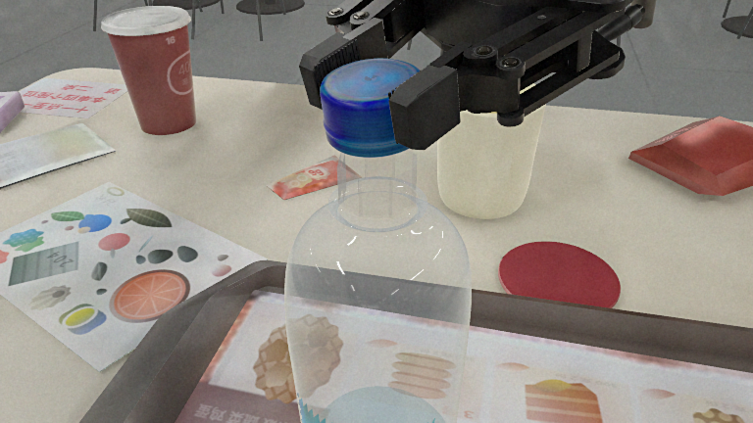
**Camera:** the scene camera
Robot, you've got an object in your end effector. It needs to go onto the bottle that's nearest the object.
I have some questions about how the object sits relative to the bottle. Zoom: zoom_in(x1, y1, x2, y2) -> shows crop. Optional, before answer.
zoom_in(260, 0, 460, 200)
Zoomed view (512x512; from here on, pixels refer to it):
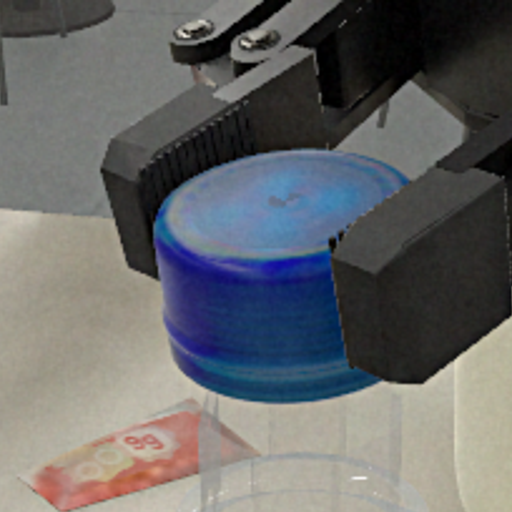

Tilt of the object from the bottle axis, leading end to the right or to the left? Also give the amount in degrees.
right, 5°

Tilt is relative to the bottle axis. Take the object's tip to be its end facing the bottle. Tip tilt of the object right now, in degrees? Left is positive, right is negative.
-5°

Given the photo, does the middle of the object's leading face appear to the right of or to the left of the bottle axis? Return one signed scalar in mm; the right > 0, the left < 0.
-0.1

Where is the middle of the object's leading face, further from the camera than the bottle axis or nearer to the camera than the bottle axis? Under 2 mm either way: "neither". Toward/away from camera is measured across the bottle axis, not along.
further

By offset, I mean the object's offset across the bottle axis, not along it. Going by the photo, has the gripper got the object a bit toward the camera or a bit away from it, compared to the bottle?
A bit away from the camera, 2.7 mm.
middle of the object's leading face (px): (299, 333)
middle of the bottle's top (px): (301, 412)
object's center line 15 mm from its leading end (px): (287, 219)
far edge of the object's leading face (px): (298, 269)
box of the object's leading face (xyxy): [171, 269, 431, 406]
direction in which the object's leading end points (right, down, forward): [0.09, 0.78, 0.62]
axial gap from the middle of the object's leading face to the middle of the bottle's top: 9.3 mm
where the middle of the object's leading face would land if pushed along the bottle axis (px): (300, 401)
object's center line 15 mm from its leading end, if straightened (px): (298, 214)
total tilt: 7°
